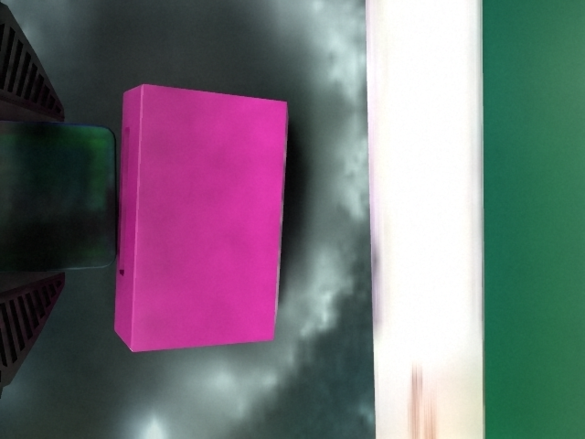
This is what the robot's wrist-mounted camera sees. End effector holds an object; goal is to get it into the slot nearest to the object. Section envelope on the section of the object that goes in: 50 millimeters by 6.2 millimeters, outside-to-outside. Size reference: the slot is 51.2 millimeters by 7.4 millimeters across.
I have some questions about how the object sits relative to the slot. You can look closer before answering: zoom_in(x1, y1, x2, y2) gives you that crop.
zoom_in(0, 50, 260, 310)
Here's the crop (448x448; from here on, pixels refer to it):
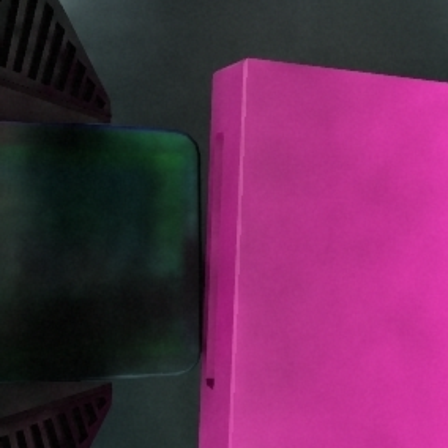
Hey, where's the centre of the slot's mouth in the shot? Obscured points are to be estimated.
(214, 261)
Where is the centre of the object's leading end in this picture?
(198, 253)
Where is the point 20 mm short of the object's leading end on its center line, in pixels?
(95, 252)
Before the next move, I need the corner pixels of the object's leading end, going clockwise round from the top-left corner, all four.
(194, 141), (201, 139), (202, 366), (195, 363)
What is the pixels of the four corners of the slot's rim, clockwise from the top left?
(215, 133), (223, 131), (213, 390), (205, 384)
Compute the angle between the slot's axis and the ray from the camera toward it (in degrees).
77
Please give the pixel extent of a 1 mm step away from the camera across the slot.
1.1
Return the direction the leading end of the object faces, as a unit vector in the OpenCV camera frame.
[0.87, -0.01, 0.49]
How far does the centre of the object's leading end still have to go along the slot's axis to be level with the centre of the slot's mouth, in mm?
1 mm
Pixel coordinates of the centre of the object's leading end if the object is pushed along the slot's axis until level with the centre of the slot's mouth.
(205, 253)
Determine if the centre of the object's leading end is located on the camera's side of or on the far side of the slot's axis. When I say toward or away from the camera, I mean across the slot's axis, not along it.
far side
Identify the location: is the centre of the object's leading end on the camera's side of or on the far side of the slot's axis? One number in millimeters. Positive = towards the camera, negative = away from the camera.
-9
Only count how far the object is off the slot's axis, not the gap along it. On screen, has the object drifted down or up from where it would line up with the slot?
Up
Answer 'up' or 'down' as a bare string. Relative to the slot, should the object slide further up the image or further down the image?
down
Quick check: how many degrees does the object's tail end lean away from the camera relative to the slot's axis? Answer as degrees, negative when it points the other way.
-1
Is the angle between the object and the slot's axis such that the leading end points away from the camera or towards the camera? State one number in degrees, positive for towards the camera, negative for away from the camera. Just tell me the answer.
-1
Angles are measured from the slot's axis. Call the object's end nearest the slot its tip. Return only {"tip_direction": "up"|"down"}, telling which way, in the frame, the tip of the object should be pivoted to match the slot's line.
{"tip_direction": "down"}
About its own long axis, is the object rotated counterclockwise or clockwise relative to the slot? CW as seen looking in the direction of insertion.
counterclockwise
